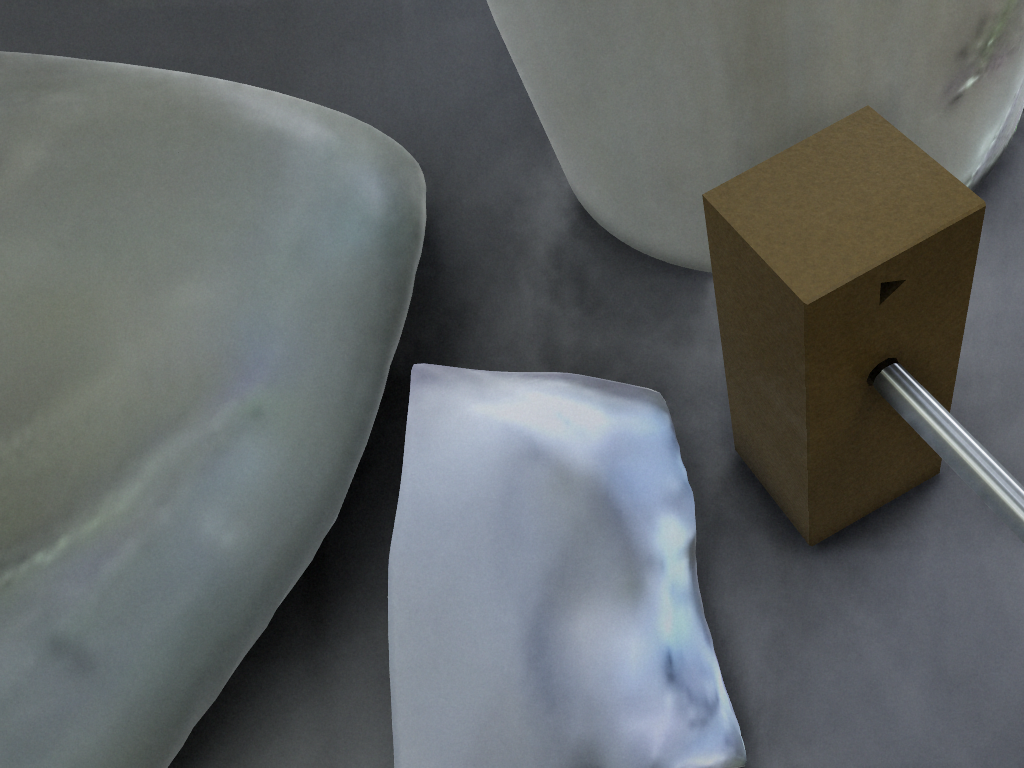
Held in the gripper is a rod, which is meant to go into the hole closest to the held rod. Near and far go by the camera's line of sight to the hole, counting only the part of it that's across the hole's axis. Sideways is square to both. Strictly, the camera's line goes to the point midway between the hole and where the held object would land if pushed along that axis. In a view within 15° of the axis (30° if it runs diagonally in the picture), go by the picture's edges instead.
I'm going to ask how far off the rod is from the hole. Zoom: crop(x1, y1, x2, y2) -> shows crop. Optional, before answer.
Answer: crop(800, 330, 980, 510)
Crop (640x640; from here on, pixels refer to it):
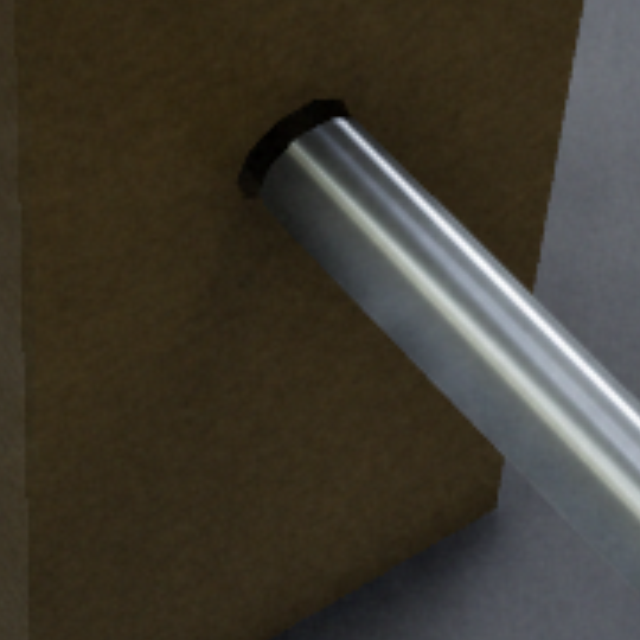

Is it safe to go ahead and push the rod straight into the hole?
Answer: Yes. It's lined up and straight, so push it straight in.

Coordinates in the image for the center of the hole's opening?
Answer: x=293, y=148

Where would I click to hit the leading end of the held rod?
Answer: x=310, y=164

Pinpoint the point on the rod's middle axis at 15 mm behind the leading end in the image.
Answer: x=526, y=384

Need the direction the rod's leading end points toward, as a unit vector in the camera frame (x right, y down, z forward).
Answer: [-0.43, -0.66, 0.62]

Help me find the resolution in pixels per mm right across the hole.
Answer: 21.9

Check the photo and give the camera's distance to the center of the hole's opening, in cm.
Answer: 19.0 cm

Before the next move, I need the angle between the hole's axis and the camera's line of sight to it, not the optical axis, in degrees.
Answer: 64

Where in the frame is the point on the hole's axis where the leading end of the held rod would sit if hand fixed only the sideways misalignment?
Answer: x=306, y=162
